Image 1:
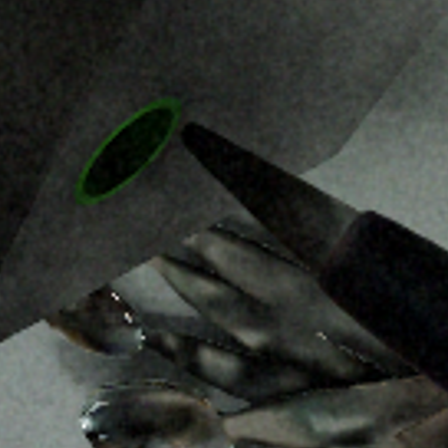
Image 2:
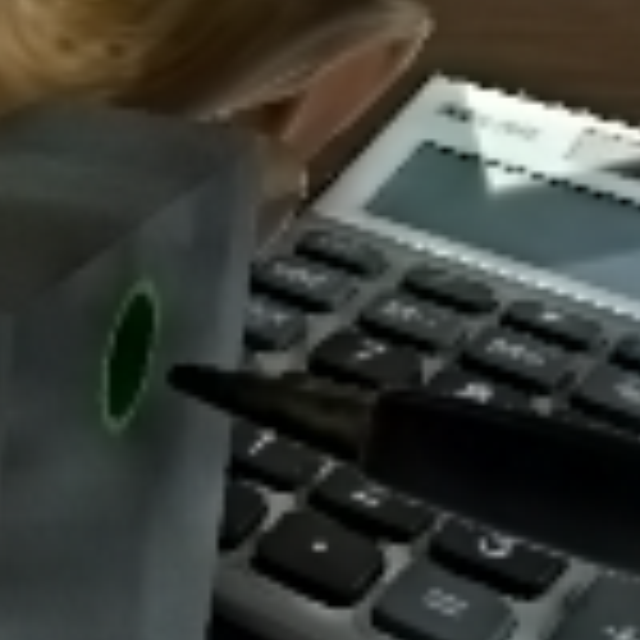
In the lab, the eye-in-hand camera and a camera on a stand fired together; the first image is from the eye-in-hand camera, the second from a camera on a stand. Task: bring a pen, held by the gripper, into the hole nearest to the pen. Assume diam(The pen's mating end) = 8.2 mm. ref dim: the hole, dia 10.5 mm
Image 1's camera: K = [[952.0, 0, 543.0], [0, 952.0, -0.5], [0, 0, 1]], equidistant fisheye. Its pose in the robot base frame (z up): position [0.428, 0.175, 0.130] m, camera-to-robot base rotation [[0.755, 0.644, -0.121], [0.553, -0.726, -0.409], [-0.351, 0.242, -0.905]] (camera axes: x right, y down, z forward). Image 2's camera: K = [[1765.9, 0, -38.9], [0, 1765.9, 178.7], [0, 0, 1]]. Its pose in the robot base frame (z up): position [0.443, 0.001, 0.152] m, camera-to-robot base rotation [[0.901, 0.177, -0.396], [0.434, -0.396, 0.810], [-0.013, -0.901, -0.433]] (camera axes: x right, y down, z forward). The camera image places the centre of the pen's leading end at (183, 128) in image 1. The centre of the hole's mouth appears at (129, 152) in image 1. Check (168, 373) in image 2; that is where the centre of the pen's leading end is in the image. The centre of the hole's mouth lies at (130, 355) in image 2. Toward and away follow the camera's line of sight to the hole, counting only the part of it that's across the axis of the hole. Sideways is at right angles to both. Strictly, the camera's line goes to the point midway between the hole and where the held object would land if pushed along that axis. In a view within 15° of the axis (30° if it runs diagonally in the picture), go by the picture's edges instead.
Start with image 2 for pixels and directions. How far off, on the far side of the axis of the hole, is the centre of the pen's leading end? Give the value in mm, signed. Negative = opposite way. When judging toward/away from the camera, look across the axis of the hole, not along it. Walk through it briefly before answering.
Image 2: leading end at (168, 373), hole at (130, 355)
Image 1: leading end at (183, 128), hole at (129, 152)
Let g be the gap along the axis, d the offset away from image 2's camera, and s the offset downward in image 2
s ≈ 0.7 mm
In image 2 it looks 3.4 mm out along the axis: 0.96 g + 0.29 d = 3.4
In image 1 it looks -4.8 mm across the axis (down is positive): -0.96 d - 0.27 s = -4.8
Solving: g = 2.1 mm, d = 4.8 mm
Answer: 4.8
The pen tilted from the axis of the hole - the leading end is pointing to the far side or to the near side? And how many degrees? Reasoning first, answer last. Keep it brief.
If it were straight, the pen would be seen about 74° from end-on
It's seen about 81° from end-on
Its rear end leans 81 - 74 = 7° to the far side, so its leading end points to the near side
Answer: near side, 7°
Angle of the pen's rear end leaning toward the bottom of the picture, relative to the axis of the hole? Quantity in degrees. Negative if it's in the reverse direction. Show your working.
Leading end at (168, 373)
30 mm back along its center line: (540, 481)
If it were straight, that would be at (544, 461)
The difference has a component of 20.7 px toward the bottom of the picture
At about 13.13 px/mm, that's 20.7 / 13.13 = 1.6 mm
Its rear end leans asin(1.6 / 30) = 3° that way, so its leading end points toward the top of the picture
Answer: 3
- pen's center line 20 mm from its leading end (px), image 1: (374, 270)
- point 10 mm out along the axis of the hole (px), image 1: (209, 235)
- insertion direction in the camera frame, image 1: [-0.76, -0.64, 0.12]
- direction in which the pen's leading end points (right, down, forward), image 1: [-0.82, -0.56, 0.05]
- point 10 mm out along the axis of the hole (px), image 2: (250, 383)
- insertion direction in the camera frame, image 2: [-0.90, -0.18, 0.40]
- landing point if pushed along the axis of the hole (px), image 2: (144, 368)
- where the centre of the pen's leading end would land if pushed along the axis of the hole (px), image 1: (167, 111)
